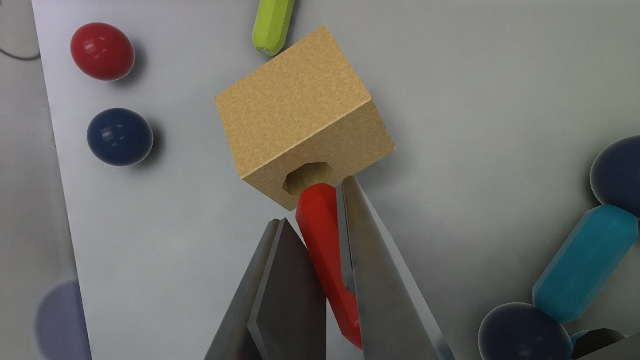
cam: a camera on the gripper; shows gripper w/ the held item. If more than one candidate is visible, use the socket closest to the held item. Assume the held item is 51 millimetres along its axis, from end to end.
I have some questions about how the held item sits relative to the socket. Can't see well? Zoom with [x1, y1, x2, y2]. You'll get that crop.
[200, 110, 380, 290]
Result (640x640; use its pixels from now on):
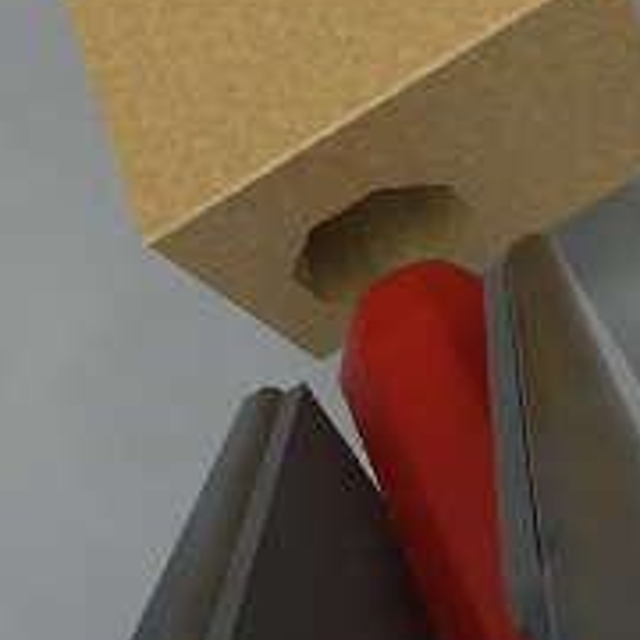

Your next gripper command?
Tilt the held item's tail end 4° toward the camera, pivoting on its leading end. Shift the held item 3.9 mm away from the camera. Then push it straight in.
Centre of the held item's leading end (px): (406, 291)
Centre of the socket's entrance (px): (384, 245)
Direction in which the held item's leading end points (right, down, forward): [-0.37, -0.80, 0.46]
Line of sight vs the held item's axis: 64°
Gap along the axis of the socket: 8.1 mm
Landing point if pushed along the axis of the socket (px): (377, 225)
